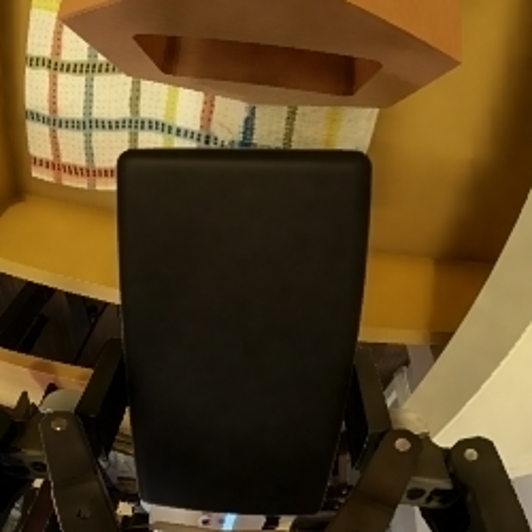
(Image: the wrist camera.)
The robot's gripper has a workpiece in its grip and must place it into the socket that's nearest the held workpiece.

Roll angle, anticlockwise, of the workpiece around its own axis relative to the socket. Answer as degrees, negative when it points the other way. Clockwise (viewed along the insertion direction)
0
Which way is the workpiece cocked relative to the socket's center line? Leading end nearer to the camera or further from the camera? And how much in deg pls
Nearer, 5 deg
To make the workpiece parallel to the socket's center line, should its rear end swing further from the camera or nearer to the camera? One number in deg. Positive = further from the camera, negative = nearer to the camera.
-5
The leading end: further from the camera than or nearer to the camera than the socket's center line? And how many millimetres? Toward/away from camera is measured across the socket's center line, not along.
Hard to tell from this view: probably between 1.0 mm nearer and 10.0 mm further. I'd look again from closer, or from another side.
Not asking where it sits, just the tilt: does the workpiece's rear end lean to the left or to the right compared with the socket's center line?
Right
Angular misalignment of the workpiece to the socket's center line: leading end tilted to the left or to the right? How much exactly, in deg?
Left, 7 deg
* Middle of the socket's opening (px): (256, 67)
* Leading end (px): (245, 148)
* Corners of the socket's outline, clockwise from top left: (127, 32), (387, 62), (350, 97), (163, 74)
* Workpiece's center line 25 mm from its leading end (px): (244, 223)
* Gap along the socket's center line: 27.5 mm
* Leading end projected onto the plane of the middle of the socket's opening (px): (255, 67)
